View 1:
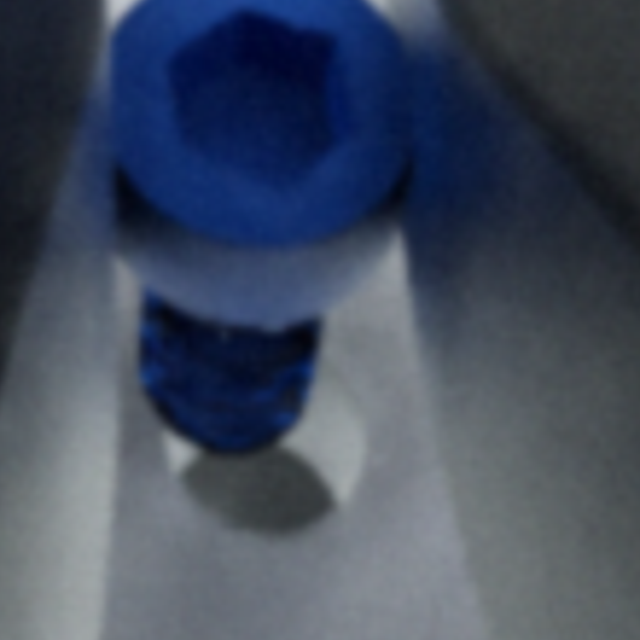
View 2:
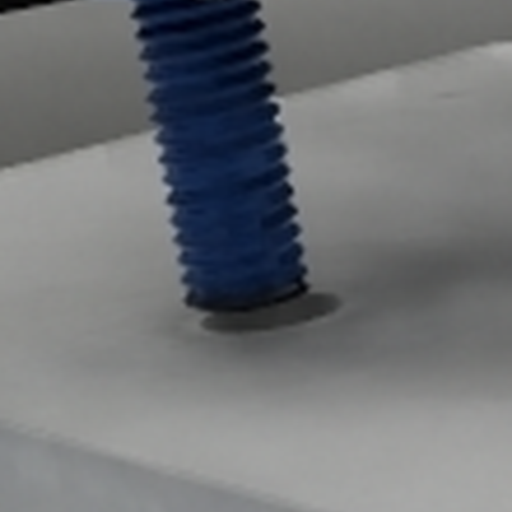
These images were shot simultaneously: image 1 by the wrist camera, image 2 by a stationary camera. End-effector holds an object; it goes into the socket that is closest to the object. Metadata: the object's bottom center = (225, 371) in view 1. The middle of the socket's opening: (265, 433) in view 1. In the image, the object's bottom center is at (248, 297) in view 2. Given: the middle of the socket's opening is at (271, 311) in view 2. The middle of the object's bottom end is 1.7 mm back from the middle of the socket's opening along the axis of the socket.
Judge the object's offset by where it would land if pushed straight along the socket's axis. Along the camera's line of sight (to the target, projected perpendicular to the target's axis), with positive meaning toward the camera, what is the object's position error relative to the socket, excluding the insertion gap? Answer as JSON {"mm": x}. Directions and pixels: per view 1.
{"mm": -2.0}
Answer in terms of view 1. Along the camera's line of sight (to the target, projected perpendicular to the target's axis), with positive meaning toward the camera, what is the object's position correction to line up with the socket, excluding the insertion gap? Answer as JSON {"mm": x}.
{"mm": 2.0}
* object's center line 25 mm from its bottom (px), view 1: (254, 127)
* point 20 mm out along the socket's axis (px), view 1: (291, 259)
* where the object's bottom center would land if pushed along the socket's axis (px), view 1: (224, 384)
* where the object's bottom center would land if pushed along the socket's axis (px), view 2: (252, 323)
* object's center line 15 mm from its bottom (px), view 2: (205, 59)
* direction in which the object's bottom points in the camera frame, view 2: [0.16, 0.96, 0.25]
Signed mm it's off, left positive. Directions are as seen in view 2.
1.3 mm
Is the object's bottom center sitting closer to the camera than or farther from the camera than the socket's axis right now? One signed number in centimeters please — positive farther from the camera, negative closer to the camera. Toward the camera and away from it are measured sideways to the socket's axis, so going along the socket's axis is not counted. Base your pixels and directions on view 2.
-0.26
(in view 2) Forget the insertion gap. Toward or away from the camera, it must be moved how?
Away from the camera
